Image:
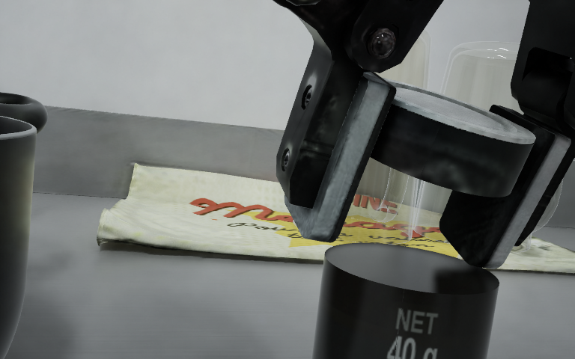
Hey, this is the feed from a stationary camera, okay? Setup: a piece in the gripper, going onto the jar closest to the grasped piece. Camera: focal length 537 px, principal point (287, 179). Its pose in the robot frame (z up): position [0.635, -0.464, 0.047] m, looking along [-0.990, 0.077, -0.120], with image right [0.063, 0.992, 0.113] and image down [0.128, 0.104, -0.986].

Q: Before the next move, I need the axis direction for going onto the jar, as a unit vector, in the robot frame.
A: [0.00, 0.00, -1.00]
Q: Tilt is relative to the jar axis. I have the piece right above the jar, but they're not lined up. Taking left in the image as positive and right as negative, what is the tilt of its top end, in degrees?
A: -13.0°
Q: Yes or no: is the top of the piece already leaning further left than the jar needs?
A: no
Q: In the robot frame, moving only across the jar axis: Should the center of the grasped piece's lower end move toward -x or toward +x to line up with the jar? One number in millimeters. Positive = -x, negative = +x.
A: -0.1
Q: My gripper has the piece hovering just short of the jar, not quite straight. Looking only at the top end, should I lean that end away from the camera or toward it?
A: Away from the camera.
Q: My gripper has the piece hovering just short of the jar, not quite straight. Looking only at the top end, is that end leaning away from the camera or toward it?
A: Toward the camera.
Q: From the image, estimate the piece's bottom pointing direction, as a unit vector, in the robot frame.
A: [-0.23, -0.16, -0.96]
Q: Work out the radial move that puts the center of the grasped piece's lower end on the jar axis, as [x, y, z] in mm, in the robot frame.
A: [0.1, 0.1, 0.0]
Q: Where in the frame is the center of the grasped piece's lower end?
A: (423, 157)
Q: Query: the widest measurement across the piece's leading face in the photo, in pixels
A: 181
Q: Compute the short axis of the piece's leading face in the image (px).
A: 39
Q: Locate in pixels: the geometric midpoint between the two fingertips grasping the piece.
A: (387, 241)
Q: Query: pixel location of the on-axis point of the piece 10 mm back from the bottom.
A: (440, 116)
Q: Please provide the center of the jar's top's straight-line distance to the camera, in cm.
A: 13.2 cm
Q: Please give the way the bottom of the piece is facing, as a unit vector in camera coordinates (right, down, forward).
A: [-0.28, 0.90, 0.33]
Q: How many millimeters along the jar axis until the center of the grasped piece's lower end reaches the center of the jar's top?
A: 25.7 mm
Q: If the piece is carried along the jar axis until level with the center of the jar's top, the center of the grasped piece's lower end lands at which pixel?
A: (408, 264)
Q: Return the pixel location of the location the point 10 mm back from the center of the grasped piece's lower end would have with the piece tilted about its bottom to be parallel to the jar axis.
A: (430, 114)
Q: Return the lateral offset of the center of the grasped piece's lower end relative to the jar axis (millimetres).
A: 0.2
